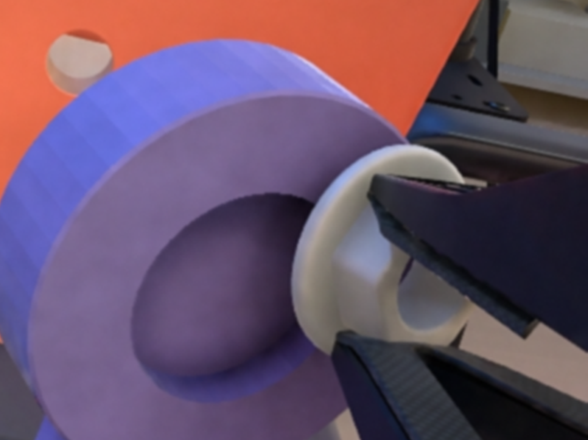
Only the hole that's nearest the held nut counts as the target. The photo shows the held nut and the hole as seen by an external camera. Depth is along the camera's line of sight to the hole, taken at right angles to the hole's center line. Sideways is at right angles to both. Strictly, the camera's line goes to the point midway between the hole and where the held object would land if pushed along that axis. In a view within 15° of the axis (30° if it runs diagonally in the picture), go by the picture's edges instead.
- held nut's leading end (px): (377, 252)
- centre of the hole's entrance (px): (242, 302)
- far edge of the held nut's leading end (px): (427, 307)
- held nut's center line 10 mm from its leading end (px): (425, 275)
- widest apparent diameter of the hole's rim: 243 px
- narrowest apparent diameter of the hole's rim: 179 px
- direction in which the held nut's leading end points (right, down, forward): [-0.52, -0.35, 0.78]
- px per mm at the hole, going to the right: 6.7
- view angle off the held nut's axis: 48.5°
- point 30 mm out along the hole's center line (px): (344, 416)
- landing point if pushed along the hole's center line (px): (353, 230)
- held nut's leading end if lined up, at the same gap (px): (263, 325)
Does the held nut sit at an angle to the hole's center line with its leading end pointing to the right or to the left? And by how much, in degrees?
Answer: 12.4° left
